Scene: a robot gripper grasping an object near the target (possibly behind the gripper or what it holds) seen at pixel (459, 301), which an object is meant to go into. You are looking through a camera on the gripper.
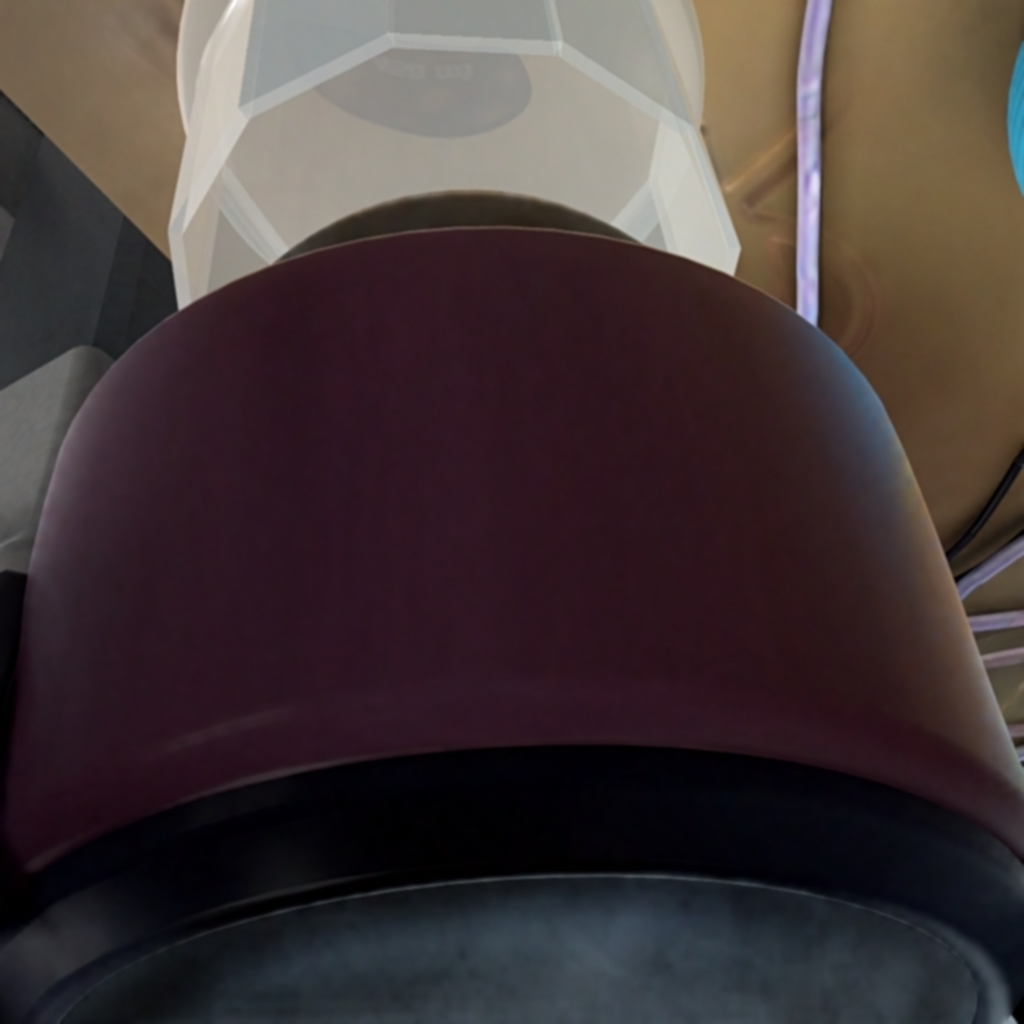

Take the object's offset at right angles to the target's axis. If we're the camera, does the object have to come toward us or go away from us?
away from us
